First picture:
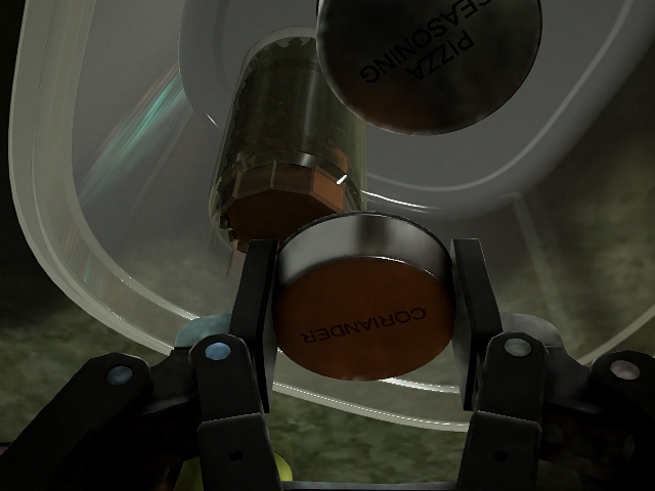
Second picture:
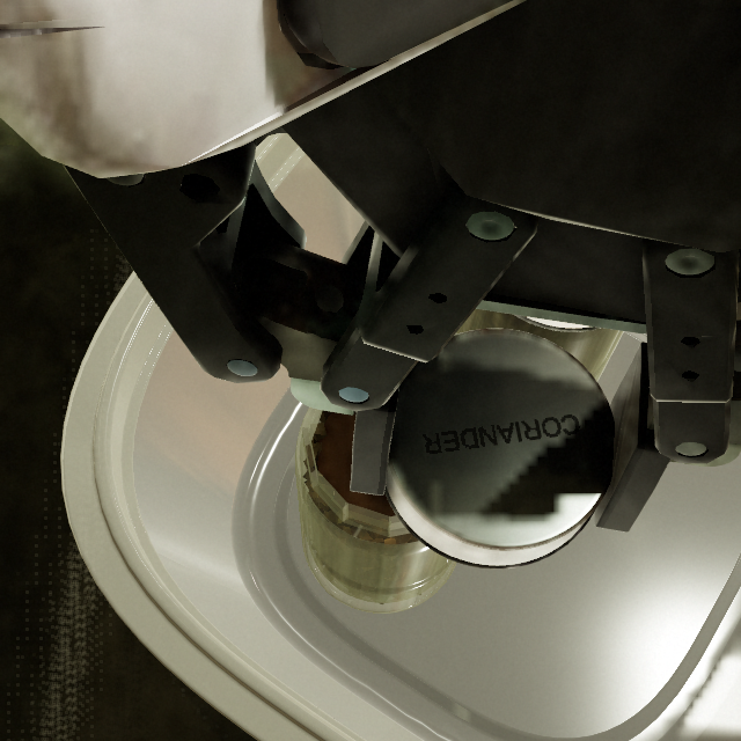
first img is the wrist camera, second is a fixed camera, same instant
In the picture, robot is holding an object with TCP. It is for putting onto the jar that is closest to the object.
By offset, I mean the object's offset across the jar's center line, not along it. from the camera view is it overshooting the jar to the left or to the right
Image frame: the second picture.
to the right

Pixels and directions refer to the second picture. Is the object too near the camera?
Yes

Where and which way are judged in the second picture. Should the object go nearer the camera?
No

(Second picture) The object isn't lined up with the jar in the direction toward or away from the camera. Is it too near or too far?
Too near
